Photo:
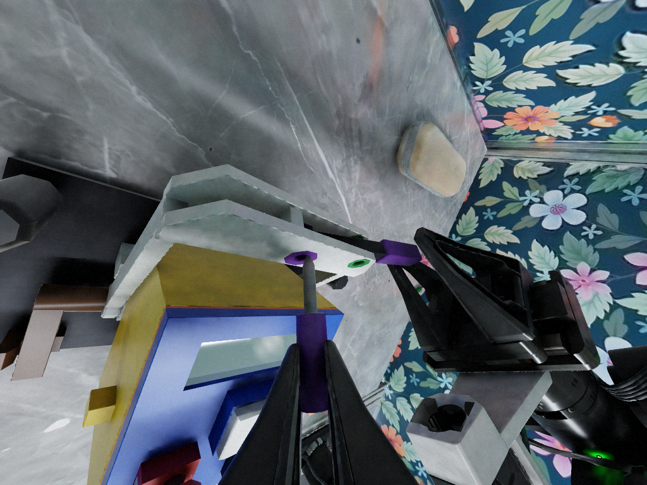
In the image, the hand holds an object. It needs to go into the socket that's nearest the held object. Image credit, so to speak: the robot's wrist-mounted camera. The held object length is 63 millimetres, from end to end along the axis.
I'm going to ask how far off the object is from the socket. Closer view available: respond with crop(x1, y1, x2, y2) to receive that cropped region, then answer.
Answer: crop(270, 240, 370, 340)
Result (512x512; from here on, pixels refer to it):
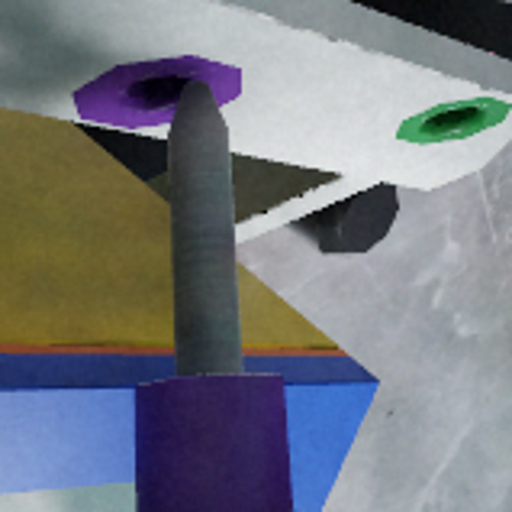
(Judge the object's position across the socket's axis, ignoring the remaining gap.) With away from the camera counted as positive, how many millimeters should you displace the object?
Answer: 3.9 mm
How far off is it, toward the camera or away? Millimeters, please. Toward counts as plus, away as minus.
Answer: +3.9 mm
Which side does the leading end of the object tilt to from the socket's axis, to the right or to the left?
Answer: right
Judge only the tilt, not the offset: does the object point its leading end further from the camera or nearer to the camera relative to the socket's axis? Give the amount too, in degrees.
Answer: nearer, 2°
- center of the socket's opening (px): [159, 94]
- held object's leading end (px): [196, 83]
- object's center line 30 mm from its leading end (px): [210, 404]
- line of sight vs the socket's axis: 67°
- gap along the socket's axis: 1.1 mm
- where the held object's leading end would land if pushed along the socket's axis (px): [194, 73]
